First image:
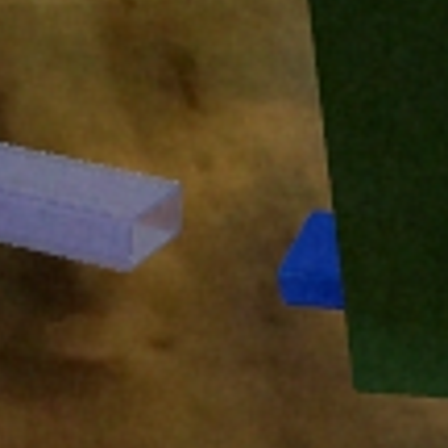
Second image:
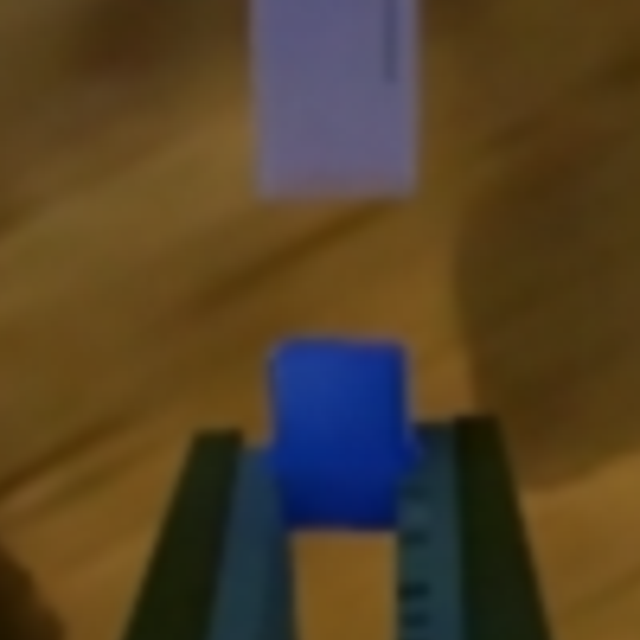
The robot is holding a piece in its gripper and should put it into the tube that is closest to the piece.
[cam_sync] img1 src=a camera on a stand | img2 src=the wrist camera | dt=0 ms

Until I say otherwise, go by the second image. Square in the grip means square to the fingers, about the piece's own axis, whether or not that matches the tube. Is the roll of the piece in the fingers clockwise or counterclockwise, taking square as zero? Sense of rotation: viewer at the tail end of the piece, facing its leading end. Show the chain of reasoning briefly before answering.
Across its leading end, its midline runs from (272, 347) to (404, 350)
Square in the fingers, that would run from (270, 351) to (405, 345)
So it's rolled about 10° counterclockwise
=> counterclockwise

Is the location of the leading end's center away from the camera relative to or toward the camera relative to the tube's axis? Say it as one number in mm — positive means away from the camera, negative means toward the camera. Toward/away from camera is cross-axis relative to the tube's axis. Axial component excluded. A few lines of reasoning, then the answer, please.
The second image: leading end at (338, 348), tube at (335, 184)
The first image: leading end at (296, 257), tube at (156, 227)
Let g be the gap along the axis, d the offset away from the second image's camera, and s the offset to the right in the second image
s ≈ 0.1 mm
In the second image it looks 11.4 mm out along the axis: 0.91 g - 0.42 d = 11.4
In the first image it looks -0.2 mm across the axis (down is positive): 0.89 d - 0.45 s = -0.2
Solving: g = 12.4 mm, d = -0.2 mm
=> -0.2

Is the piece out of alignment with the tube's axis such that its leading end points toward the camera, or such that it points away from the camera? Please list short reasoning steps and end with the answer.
Leading end at (338, 348)
10 mm back along its center line: (345, 482)
If it were straight, that would be at (338, 473)
The difference has a component of 11.1 px toward the camera
At about 7.43 px/mm, that's 11.1 / 7.43 = 1.5 mm
Its tail end leans asin(1.5 / 10) = 9° that way, so its leading end points away from the camera
=> away

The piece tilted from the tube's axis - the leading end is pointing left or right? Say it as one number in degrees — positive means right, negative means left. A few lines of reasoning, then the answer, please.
Leading end at (338, 348)
10 mm back along its center line: (345, 482)
If it were straight, that would be at (338, 473)
The difference has a component of 6.6 px right
At about 14.27 px/mm, that's 6.6 / 14.27 = 0.5 mm
Its tail end leans asin(0.5 / 10) = 3° that way, so its leading end points left
=> -3

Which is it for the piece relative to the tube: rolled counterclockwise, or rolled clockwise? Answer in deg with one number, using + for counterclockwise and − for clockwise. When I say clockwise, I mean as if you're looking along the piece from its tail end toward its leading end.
15

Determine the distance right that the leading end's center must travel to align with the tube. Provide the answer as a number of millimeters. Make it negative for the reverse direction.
-0.1
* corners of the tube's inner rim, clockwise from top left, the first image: (132, 223), (181, 189), (178, 230), (129, 266)
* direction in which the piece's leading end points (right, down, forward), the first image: [-0.89, -0.06, 0.44]
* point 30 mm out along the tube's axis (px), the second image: (337, 562)
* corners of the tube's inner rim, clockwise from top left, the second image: (262, 174), (403, 170), (408, 193), (265, 198)
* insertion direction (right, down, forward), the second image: [0.04, -0.90, -0.44]
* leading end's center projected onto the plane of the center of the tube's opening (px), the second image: (337, 185)
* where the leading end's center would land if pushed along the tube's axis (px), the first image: (156, 224)

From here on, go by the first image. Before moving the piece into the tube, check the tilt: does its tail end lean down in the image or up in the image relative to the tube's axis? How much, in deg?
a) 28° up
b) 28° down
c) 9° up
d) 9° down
c

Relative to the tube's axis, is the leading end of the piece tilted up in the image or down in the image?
down
